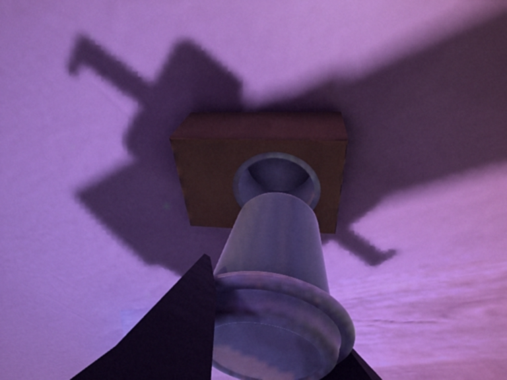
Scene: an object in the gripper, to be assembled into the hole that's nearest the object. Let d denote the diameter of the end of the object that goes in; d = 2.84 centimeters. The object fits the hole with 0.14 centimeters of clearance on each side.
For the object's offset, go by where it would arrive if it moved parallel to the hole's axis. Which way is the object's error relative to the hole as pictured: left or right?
Right
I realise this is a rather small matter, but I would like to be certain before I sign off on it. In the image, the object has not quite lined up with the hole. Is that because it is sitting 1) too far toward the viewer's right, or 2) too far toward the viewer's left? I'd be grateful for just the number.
1
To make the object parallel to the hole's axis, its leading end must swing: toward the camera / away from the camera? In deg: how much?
1° away
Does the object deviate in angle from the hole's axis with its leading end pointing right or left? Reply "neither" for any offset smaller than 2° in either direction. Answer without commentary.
neither
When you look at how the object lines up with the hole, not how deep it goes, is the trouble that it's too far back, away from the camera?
No
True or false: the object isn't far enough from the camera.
True
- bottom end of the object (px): (277, 221)
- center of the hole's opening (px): (275, 191)
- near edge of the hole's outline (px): (279, 158)
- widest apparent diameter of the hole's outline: 76 px
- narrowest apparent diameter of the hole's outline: 61 px
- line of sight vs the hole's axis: 36°
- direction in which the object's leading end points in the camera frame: [0.15, -0.59, 0.80]
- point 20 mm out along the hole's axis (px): (271, 223)
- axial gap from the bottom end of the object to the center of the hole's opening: 28.1 mm
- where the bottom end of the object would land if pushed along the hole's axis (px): (283, 174)
